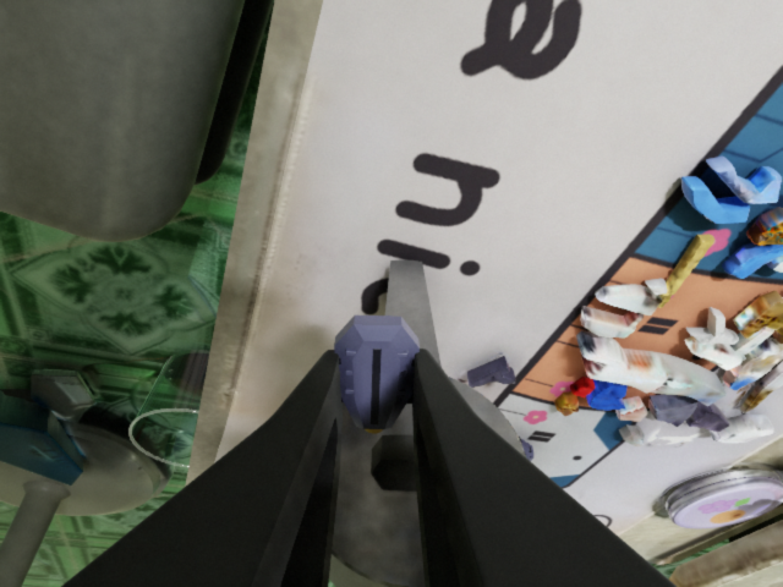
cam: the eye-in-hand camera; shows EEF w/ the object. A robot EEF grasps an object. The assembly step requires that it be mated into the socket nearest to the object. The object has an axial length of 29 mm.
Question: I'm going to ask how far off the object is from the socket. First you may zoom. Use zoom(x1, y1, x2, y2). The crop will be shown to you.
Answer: zoom(150, 240, 490, 580)
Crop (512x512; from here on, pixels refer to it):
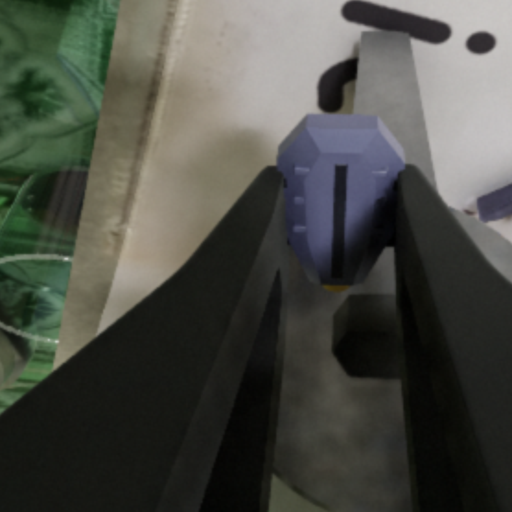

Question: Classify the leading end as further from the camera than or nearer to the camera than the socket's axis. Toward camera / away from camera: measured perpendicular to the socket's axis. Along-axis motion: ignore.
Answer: nearer

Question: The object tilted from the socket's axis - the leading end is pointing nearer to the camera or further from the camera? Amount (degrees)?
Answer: 18° nearer

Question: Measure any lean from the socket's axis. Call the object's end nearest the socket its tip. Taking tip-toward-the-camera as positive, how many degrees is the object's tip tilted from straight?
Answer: 18 degrees
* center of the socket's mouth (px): (397, 334)
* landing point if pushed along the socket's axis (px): (334, 334)
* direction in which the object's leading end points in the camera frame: [-0.04, 0.89, 0.45]
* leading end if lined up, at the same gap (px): (406, 282)
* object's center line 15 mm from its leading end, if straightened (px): (338, 225)
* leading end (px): (336, 281)
